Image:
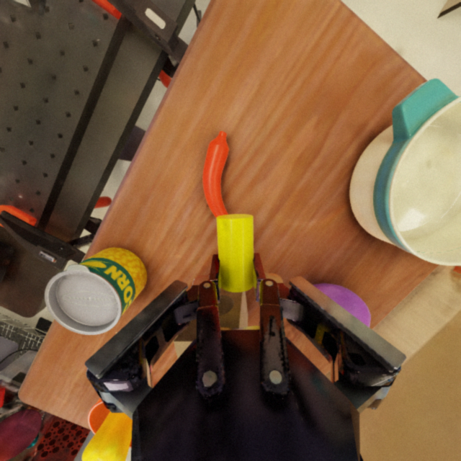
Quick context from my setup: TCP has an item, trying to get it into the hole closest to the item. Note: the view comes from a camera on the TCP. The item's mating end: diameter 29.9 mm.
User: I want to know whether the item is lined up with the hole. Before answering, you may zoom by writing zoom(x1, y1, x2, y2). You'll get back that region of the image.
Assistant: zoom(180, 190, 350, 360)
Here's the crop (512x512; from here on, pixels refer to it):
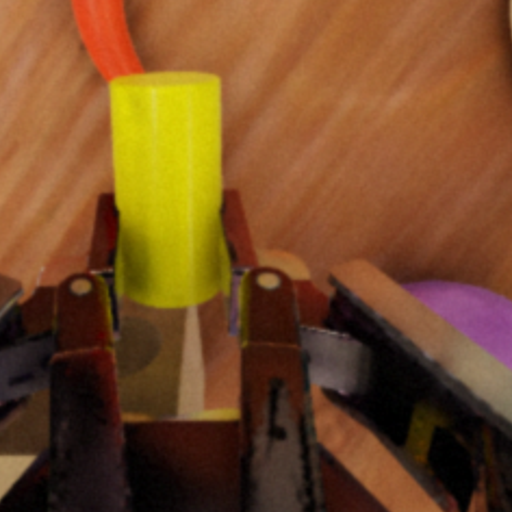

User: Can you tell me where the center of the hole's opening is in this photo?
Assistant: (112, 345)

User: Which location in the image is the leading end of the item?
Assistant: (171, 282)

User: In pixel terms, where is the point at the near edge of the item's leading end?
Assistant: (179, 308)

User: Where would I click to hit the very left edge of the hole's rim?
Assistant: (62, 354)

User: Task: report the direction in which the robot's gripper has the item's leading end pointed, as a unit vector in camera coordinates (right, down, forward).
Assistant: [0.04, 0.98, 0.20]

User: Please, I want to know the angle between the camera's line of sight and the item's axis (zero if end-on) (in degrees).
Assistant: 62.7 deg

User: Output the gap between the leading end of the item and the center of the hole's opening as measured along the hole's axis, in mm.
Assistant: 21.9 mm

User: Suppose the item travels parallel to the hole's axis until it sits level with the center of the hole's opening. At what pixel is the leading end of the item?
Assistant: (179, 346)

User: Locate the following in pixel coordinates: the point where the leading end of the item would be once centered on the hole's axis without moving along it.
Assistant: (102, 282)

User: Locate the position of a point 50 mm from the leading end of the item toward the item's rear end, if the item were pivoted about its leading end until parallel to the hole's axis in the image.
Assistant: (150, 116)

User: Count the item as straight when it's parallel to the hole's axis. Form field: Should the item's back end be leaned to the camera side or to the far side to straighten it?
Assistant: The back end should be leaned 3.1° to the camera side.

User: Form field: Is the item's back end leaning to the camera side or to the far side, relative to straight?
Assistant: The back end leans 3.1° to the far side.

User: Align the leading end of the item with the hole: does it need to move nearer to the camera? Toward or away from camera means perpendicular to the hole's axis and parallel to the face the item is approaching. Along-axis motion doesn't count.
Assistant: No

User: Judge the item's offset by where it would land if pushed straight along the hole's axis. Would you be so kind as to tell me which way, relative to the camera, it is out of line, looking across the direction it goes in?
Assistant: Toward the camera

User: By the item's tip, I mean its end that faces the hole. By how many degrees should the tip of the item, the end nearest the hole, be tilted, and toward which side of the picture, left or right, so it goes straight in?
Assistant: 5.0° to the right
